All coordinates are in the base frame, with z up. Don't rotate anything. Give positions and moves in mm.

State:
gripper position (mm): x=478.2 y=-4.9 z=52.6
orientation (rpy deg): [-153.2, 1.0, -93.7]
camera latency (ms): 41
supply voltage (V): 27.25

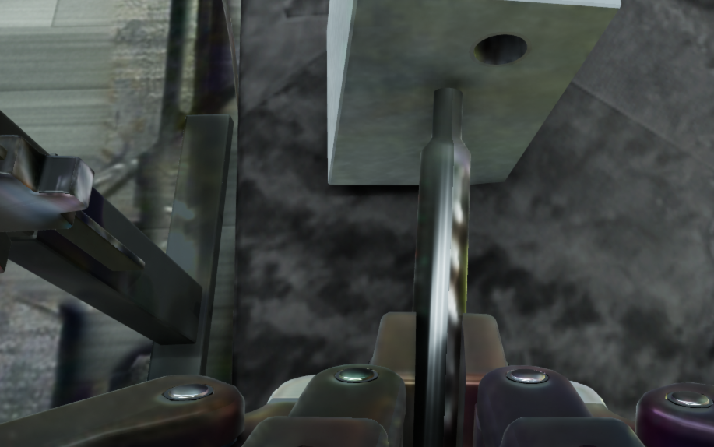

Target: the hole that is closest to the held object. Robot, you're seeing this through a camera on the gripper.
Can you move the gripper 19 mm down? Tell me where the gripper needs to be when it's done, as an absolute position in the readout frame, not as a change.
x=478.2 y=-4.9 z=33.6
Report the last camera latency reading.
41 ms
